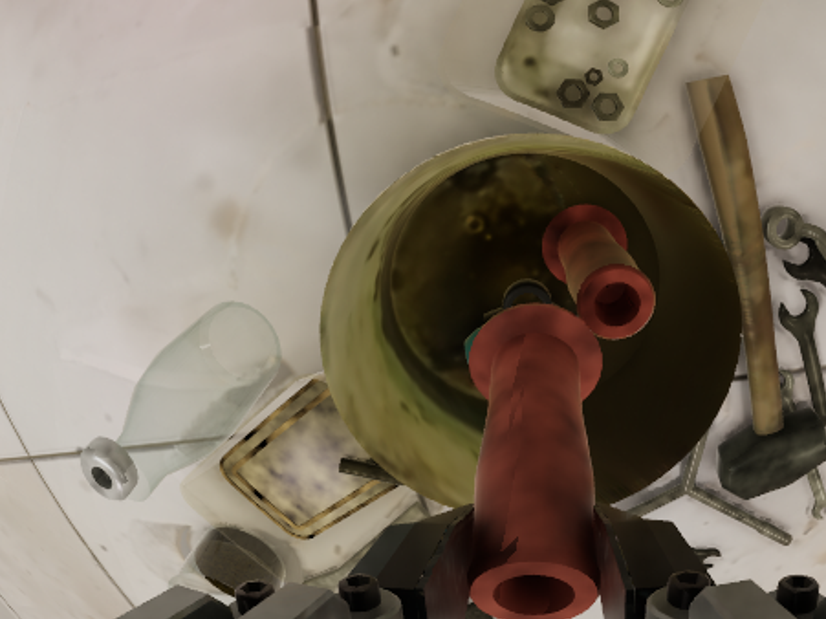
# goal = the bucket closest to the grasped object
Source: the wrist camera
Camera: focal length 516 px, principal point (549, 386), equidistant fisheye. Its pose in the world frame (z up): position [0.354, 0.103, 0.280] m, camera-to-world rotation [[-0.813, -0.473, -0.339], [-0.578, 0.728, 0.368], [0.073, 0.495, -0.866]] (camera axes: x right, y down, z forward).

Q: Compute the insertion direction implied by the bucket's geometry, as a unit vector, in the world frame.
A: [0.00, 0.00, -1.00]
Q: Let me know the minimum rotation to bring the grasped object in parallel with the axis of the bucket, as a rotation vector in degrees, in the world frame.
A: [7, 1, 0]
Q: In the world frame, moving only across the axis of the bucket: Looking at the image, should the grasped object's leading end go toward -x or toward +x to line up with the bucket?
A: -x
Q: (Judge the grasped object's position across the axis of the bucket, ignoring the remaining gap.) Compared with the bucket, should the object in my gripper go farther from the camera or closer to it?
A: It should go farther from the camera.
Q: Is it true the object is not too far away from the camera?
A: Yes
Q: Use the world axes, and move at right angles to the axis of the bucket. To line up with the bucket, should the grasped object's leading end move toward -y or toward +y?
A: +y
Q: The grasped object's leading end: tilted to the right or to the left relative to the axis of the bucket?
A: Right
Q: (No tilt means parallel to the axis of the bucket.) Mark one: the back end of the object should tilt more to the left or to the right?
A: right
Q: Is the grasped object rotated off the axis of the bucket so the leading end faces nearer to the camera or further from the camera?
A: Nearer
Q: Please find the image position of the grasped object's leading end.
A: (535, 360)
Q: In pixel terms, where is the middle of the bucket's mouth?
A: (534, 360)
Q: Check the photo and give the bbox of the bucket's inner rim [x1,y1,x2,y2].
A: [322, 137, 737, 517]
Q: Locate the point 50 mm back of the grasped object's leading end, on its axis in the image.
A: (534, 471)
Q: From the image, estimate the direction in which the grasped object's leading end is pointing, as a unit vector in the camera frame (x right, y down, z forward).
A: [-0.02, -0.60, 0.80]
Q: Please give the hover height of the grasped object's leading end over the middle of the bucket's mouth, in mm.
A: 21 mm
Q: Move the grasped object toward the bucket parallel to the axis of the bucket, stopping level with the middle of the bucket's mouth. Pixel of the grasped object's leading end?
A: (532, 334)
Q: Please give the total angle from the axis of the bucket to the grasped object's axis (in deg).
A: 8°
